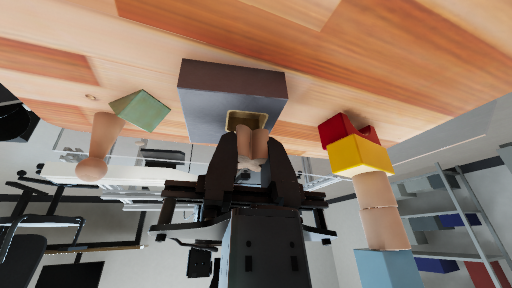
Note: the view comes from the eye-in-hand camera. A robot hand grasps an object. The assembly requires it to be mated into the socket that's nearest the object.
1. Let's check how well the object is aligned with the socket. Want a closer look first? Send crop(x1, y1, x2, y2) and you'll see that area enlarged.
crop(190, 90, 290, 190)
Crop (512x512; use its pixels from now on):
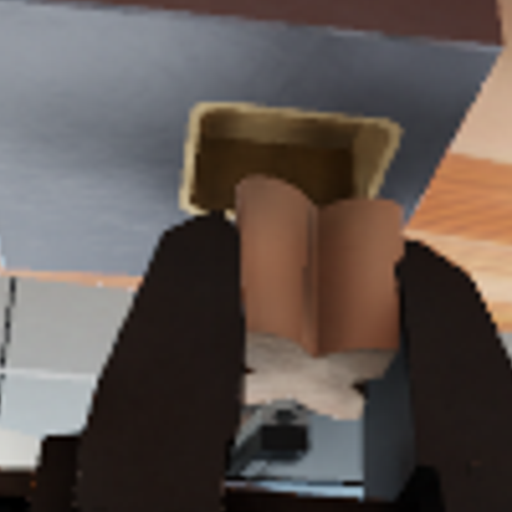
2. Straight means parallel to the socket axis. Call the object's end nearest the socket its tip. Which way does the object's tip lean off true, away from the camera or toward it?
Away
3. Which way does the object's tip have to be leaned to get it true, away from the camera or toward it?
Toward
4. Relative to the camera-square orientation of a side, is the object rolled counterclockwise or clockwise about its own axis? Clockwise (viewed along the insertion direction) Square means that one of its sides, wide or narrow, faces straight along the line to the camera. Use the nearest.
clockwise
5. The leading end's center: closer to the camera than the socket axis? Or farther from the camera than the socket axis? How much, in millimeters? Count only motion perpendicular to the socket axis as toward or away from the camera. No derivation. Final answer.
farther, 5 mm
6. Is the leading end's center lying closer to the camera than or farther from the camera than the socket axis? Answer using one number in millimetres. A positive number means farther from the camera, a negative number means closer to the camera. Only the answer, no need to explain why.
5
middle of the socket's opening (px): (286, 171)
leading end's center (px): (306, 234)
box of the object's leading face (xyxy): [211, 172, 410, 285]
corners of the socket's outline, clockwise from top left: (201, 106), (399, 124), (355, 223), (187, 211)
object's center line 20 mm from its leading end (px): (304, 350)
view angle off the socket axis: 57°
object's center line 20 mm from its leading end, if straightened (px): (309, 354)
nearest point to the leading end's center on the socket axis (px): (287, 217)
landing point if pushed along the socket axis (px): (304, 188)
